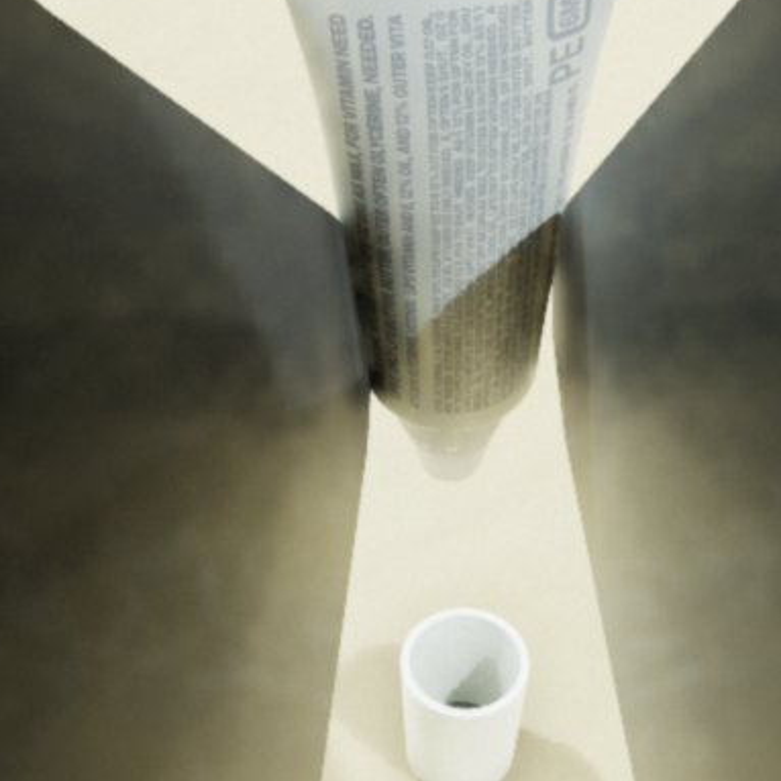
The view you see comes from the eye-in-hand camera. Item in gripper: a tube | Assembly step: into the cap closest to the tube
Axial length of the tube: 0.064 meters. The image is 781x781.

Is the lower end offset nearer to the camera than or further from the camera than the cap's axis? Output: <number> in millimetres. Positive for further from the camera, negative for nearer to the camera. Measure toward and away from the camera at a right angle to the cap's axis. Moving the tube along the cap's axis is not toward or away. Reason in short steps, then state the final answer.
Lower end at (450, 455), cap at (465, 660)
Gap along the axis ≈ 30.7 mm
Pushed straight in, it lands at (441, 639)
Its miss has a component of 19.7 px further from the camera
Scale that way ≈ 7.14 px/mm
Offset = 19.7 / 7.14 = 2.8 mm
So: 2.8

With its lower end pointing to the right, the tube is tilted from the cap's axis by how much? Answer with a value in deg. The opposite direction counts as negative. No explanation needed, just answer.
1

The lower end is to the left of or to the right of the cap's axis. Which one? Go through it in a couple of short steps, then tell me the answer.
Lower end at (450, 455), cap at (465, 660)
Gap along the axis ≈ 30.7 mm
Pushed straight in, it lands at (441, 639)
Its miss has a component of 25.4 px to the left
Scale that way ≈ 8.53 px/mm
Offset = 25.4 / 8.53 = 3.0 mm
So: left

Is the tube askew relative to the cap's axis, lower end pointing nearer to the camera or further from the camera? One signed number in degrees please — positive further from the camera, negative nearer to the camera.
12
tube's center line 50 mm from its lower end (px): (456, 51)
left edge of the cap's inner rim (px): (409, 656)
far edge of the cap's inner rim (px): (467, 615)
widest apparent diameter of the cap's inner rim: 111 px
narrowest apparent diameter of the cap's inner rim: 92 px
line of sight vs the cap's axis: 35°
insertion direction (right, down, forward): [-0.04, 0.76, 0.65]
